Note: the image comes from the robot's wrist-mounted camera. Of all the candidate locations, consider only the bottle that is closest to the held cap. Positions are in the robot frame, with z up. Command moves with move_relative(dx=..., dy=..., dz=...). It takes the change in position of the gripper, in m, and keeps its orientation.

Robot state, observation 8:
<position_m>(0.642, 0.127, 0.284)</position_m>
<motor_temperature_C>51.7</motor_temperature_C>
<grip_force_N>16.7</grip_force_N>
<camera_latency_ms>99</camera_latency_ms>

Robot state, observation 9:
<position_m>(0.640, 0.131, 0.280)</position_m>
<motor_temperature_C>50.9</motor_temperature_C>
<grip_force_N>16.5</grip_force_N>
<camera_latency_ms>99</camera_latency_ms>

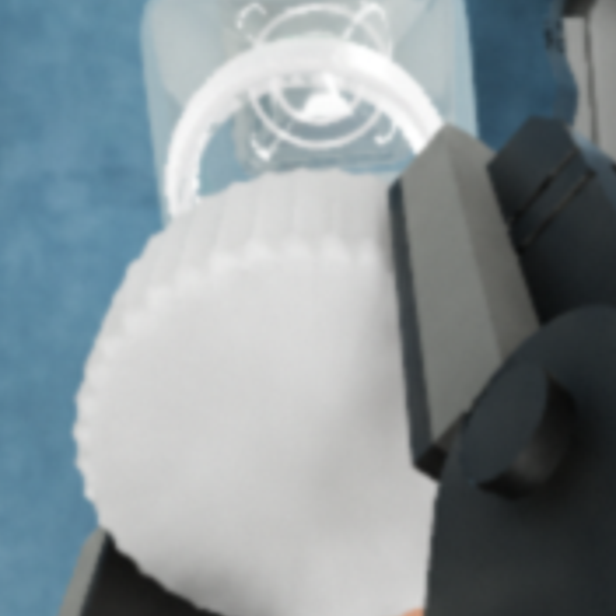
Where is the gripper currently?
(0.640, 0.131, 0.280)
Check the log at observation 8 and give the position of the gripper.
(0.642, 0.127, 0.284)
